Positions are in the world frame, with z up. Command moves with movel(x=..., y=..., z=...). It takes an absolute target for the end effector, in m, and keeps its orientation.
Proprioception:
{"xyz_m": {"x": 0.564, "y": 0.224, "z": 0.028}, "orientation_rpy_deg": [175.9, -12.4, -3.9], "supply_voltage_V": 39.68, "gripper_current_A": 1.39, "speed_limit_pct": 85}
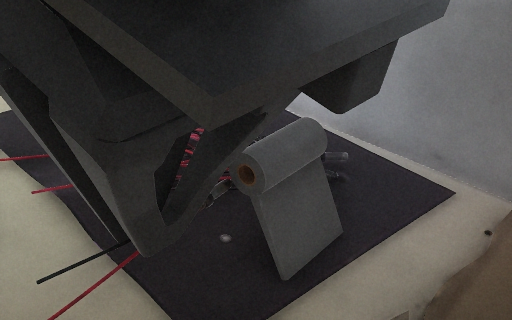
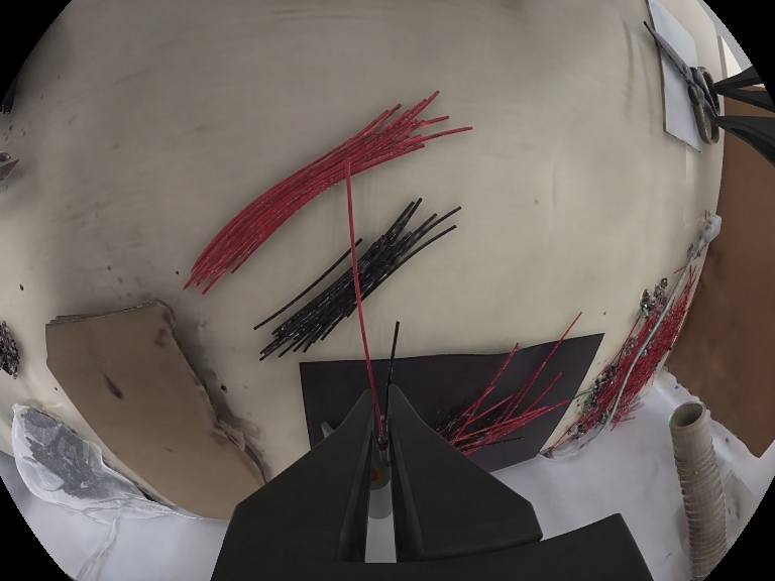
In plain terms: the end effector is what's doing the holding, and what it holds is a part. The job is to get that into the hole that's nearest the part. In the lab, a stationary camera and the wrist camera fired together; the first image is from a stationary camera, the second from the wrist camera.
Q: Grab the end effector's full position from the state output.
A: {"x": 0.564, "y": 0.224, "z": 0.028}
